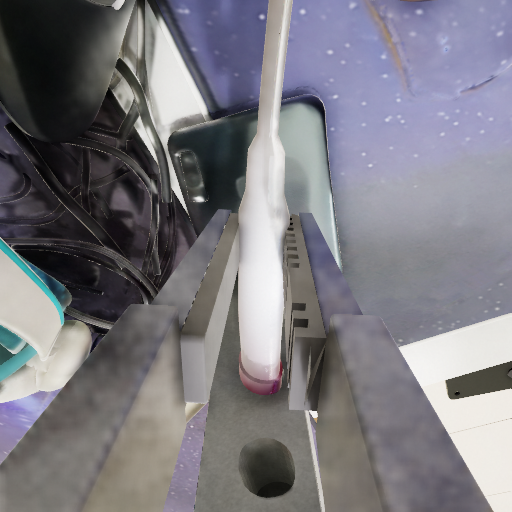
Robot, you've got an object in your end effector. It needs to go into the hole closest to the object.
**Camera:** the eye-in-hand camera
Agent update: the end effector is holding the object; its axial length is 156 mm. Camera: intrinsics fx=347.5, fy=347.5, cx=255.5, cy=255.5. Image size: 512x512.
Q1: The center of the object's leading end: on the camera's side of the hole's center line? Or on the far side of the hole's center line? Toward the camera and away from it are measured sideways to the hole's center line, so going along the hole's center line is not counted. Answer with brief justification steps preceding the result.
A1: Leading end at (260, 375), hole at (262, 373)
Gap along the axis ≈ 4.3 mm
Pushed straight in, it lands at (263, 384)
Its miss has a component of 10.9 px towards the camera
Scale that way ≈ 2.06 px/mm
Offset = 10.9 / 2.06 = 5.3 mm
=> camera's side

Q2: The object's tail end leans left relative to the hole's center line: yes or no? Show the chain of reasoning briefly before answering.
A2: Leading end at (260, 375)
50 mm back along its center line: (265, 256)
If it were straight, that would be at (223, 245)
The difference has a component of 36.1 px right
At about 3.67 px/mm, that's 36.1 / 3.67 = 9.8 mm
Its tail end leans asin(9.8 / 50) = 11° that way, so its leading end points left
=> no

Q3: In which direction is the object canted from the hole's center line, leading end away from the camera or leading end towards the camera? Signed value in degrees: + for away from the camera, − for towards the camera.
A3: 12

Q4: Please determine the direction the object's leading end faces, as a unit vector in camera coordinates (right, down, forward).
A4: [-0.02, 0.82, 0.57]

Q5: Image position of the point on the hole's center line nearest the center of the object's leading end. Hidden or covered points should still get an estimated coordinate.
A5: (259, 364)
